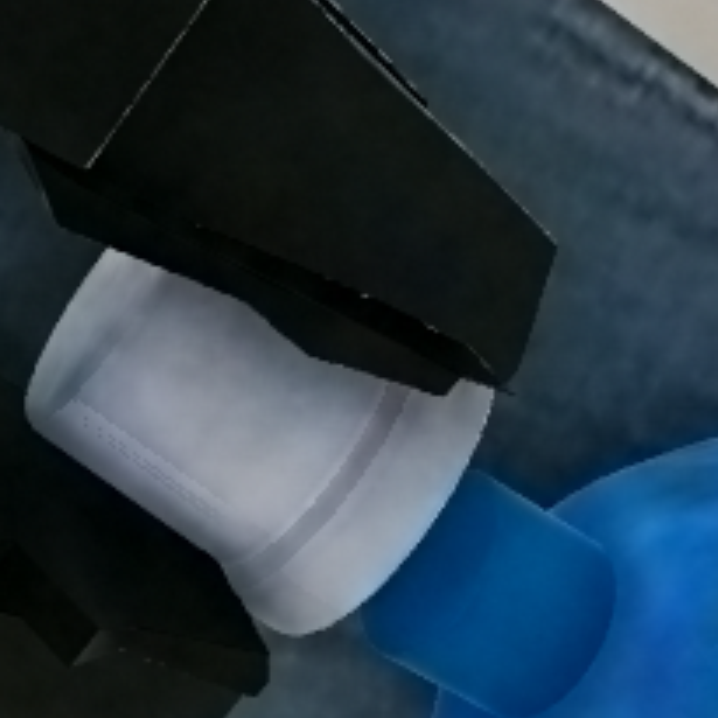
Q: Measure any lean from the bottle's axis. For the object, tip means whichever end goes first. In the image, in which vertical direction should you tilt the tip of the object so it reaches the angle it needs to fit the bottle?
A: Up

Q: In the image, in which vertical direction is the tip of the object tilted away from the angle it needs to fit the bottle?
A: Down

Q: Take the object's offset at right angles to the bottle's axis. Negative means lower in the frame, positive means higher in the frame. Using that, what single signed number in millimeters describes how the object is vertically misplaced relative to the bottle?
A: +3.3 mm

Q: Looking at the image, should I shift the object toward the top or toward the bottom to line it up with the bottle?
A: Shift it toward the bottom of the image.

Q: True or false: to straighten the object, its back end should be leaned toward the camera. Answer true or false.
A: true

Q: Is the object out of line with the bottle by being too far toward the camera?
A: Yes
